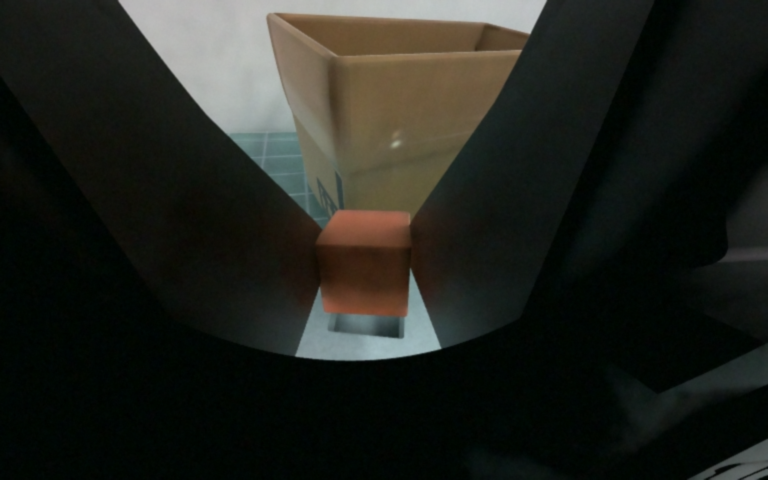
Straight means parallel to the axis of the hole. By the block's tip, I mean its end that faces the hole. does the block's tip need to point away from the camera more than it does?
yes

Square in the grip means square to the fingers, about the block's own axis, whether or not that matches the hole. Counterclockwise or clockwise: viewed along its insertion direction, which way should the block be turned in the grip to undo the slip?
It should be turned counterclockwise in the grip.

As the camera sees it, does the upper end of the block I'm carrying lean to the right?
No
